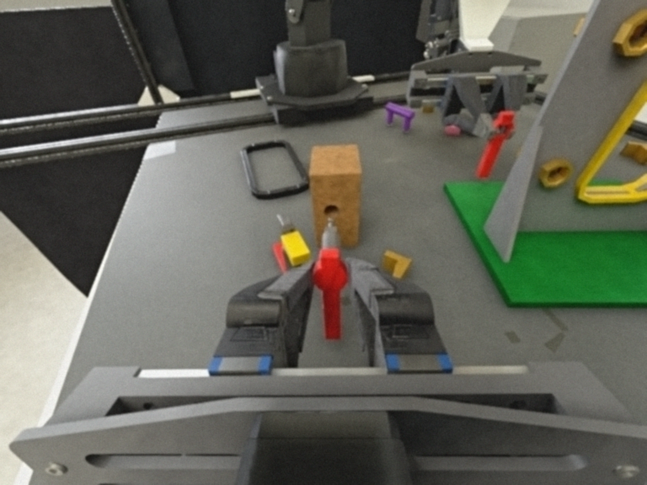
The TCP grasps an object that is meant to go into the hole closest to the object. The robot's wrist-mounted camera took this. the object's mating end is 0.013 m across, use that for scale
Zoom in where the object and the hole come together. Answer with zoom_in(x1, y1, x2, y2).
zoom_in(280, 180, 390, 290)
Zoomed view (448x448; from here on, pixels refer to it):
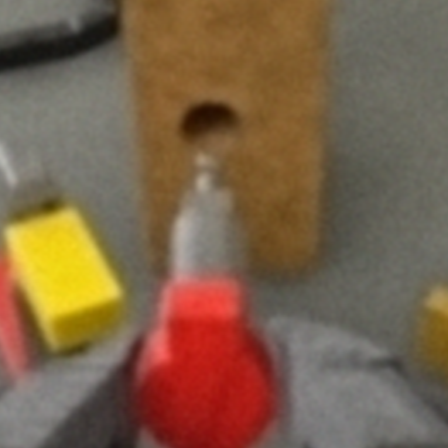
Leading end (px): (209, 171)
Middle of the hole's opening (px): (211, 128)
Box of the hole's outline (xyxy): [179, 101, 243, 153]
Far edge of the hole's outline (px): (211, 153)
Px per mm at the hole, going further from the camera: 3.8
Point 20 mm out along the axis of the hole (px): (211, 188)
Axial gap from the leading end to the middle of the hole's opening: 17.2 mm
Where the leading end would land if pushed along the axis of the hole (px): (209, 120)
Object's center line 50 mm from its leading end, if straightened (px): (208, 361)

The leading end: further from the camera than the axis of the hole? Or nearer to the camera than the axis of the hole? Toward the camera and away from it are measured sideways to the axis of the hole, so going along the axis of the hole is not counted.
Nearer

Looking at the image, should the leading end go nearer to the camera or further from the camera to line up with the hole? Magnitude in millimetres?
Further, 2.0 mm

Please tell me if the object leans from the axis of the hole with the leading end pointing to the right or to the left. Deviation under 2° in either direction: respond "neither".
neither

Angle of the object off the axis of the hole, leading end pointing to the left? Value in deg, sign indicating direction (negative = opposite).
0

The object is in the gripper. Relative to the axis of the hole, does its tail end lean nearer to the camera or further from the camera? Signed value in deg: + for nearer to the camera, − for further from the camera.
+12
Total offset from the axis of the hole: 2.1 mm
